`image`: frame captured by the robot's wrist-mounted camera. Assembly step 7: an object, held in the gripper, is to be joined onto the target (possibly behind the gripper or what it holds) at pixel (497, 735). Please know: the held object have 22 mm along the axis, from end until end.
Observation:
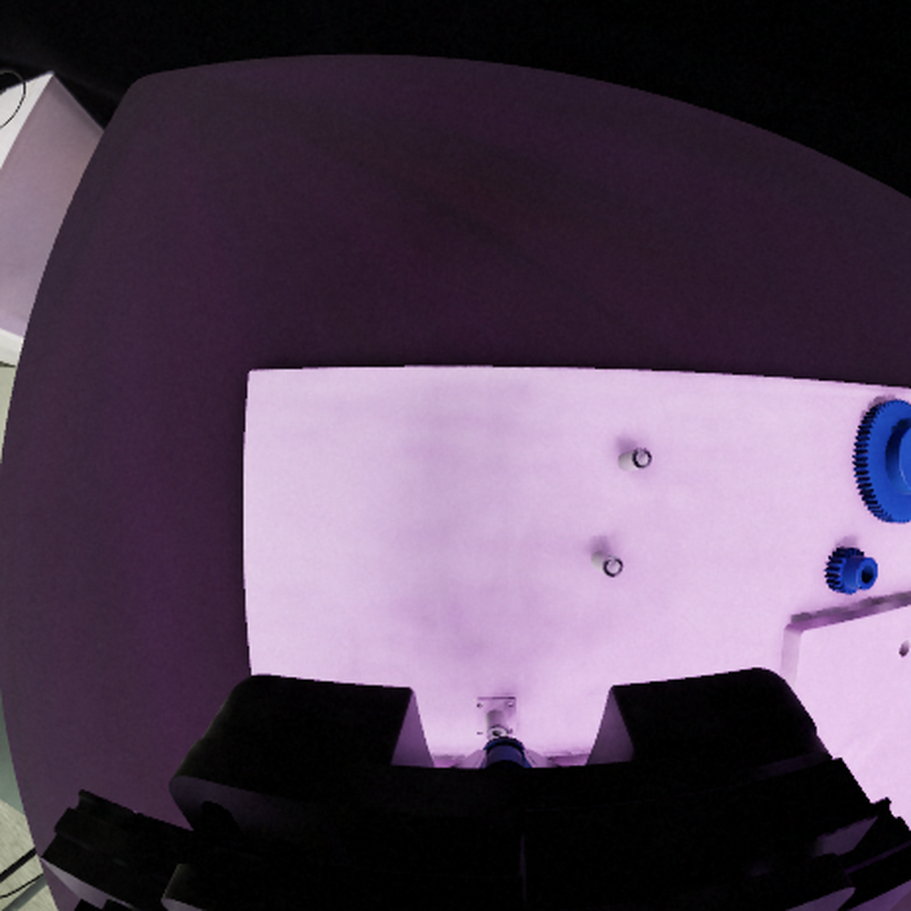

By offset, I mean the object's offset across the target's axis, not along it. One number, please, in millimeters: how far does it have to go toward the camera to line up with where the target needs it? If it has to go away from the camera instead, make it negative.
-6 mm
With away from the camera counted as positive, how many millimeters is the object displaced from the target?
-6 mm
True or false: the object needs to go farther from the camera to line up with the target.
True
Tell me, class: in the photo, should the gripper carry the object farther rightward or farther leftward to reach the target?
It should carry it farther leftward.
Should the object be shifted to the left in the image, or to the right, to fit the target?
It should be shifted to the left.
